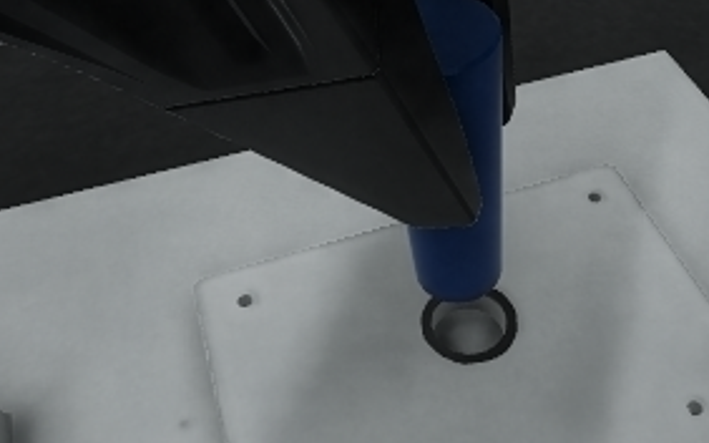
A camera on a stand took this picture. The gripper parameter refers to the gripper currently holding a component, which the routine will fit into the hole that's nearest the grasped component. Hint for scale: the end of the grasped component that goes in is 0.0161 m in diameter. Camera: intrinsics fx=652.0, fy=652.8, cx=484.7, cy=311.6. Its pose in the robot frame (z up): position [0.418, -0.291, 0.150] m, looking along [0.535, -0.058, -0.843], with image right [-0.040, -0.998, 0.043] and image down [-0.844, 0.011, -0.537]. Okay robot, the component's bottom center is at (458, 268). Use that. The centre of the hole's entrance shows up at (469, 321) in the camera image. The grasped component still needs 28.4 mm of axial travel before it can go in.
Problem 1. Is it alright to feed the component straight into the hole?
Not yet. Tilt the component's upper end 4 degrees right, pivoting on its bottom. Move the component 2.4 mm right and 6.1 mm away from the camera. Then guide it straight in.

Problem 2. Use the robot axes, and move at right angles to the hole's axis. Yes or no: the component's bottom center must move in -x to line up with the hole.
no

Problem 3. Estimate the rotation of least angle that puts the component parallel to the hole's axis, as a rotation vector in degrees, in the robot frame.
[4, 1, 0]

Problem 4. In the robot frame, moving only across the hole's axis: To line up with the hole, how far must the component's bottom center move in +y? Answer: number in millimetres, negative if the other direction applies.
-2.6

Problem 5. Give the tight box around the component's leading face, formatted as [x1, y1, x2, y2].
[415, 233, 502, 304]

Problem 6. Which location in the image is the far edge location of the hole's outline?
(469, 289)

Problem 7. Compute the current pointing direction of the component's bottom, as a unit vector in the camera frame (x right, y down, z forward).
[0.03, 0.51, 0.86]

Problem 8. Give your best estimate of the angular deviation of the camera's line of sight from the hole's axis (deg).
32

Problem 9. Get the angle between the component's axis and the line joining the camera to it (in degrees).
35

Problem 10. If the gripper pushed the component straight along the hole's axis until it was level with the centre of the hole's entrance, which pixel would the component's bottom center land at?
(457, 344)

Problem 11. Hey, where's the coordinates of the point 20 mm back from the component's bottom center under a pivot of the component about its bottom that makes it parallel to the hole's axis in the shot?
(460, 193)
